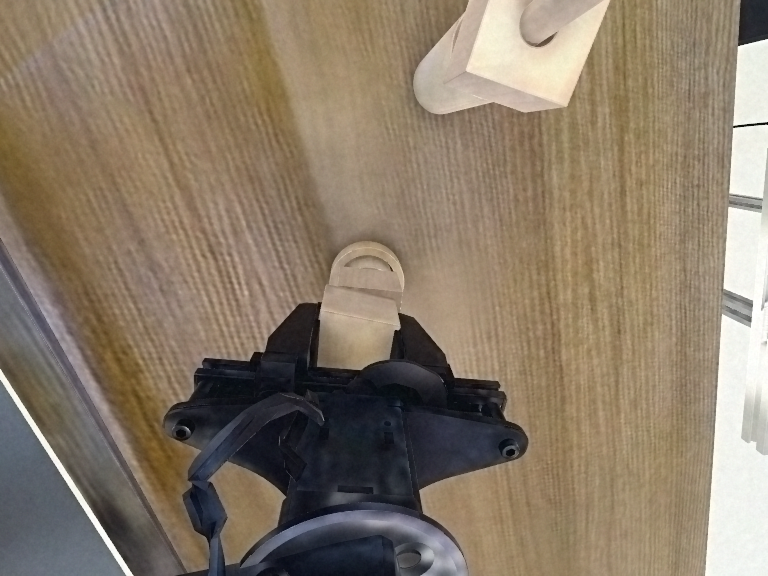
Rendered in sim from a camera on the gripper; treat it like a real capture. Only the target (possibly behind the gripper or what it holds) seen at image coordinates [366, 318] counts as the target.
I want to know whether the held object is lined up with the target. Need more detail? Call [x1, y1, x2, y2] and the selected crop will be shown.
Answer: [280, 230, 440, 390]
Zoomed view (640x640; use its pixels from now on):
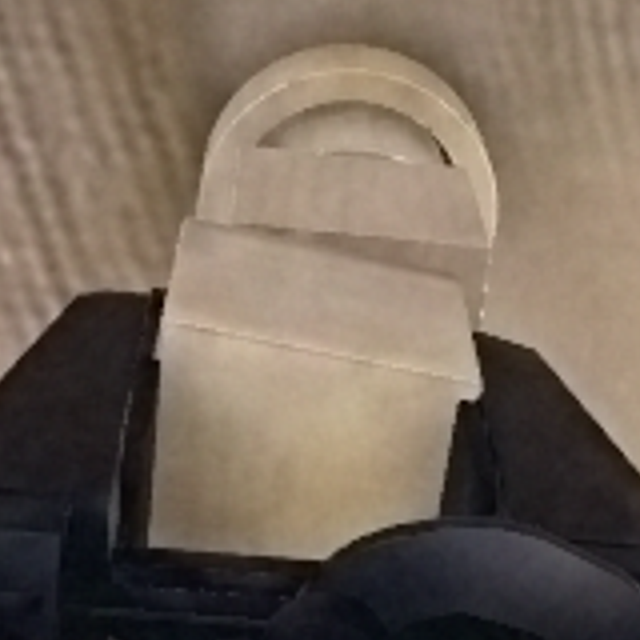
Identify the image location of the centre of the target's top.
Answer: [347, 355]
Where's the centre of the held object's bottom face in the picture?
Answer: [294, 363]
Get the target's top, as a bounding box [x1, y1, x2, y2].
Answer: [206, 220, 494, 480]
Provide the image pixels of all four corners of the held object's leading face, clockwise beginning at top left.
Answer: [184, 213], [460, 272], [397, 503], [133, 452]
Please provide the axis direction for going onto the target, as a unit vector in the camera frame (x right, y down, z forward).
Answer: [-0.07, -0.34, 0.94]
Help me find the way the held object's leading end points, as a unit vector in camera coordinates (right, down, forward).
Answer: [-0.06, -0.33, 0.94]
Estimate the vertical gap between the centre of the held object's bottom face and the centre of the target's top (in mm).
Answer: 2
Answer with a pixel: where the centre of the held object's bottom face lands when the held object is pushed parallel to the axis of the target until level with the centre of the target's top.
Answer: [294, 355]
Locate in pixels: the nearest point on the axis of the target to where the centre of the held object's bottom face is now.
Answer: [348, 363]
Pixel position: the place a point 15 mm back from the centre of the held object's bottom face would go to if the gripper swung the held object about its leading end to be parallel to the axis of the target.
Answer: [294, 423]
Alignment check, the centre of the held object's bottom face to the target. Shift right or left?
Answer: right
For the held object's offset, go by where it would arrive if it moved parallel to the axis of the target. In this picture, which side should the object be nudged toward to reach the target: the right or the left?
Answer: It should be nudged toward the right.
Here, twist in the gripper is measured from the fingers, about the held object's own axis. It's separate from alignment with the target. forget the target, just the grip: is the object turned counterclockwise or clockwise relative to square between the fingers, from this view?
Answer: clockwise
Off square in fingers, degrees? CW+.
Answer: +7°
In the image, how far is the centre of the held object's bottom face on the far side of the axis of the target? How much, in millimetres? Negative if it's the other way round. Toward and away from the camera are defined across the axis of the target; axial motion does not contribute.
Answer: 0
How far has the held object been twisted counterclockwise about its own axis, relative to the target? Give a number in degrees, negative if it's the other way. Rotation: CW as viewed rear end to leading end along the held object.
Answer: -7
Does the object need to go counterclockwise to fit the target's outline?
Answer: Yes
